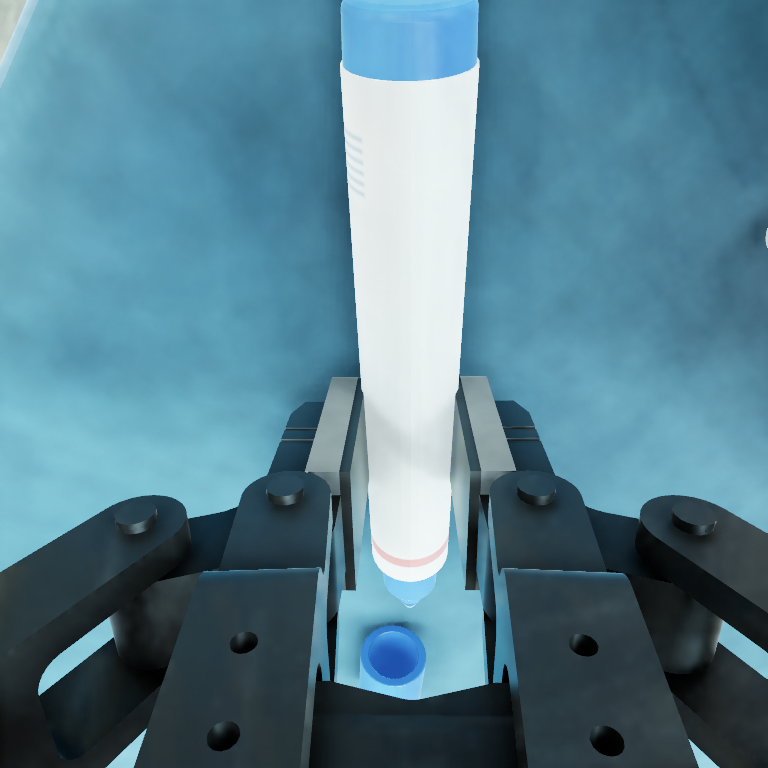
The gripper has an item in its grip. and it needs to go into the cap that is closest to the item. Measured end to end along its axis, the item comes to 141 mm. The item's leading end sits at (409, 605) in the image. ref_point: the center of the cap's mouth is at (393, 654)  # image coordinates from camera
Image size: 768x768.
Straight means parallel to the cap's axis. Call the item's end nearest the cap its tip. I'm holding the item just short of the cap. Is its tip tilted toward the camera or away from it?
Away from the camera.
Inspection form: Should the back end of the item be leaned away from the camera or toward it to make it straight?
The back end should be leaned 5° away from the camera.
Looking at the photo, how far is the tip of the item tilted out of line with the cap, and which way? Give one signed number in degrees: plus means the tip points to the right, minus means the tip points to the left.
4°
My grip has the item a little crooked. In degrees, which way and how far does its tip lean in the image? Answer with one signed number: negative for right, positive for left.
-4°
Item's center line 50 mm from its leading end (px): (409, 481)
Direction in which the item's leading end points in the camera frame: [0.03, 0.75, 0.66]
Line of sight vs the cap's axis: 30°
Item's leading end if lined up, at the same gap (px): (398, 605)
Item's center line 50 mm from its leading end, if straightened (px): (426, 470)
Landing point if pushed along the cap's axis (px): (403, 654)
